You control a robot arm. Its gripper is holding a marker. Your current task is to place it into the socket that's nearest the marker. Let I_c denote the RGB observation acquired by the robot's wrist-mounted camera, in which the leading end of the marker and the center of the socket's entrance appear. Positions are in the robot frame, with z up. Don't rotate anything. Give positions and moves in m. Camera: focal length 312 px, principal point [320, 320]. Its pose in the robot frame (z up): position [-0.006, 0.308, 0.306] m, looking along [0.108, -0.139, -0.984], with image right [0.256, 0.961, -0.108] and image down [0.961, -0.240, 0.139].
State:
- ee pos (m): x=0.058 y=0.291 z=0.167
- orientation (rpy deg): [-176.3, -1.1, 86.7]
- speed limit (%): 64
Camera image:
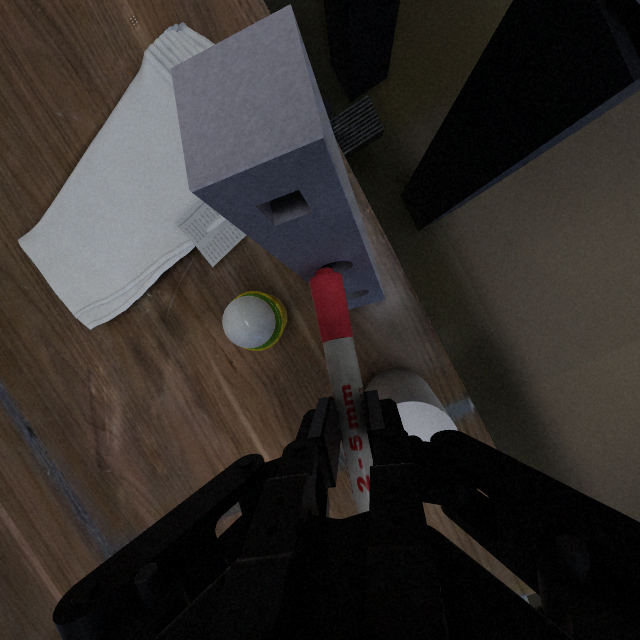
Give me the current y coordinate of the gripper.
0.291
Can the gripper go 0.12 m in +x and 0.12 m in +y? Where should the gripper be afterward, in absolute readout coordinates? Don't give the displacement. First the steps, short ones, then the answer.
Now at x=0.058 y=0.291 z=0.167
Move by x=0.120 y=0.120 z=0.000
x: 0.058 + 0.120 = 0.178
y: 0.291 + 0.120 = 0.411
z: 0.167 + 0.000 = 0.167
Final answer: x=0.178 y=0.411 z=0.167
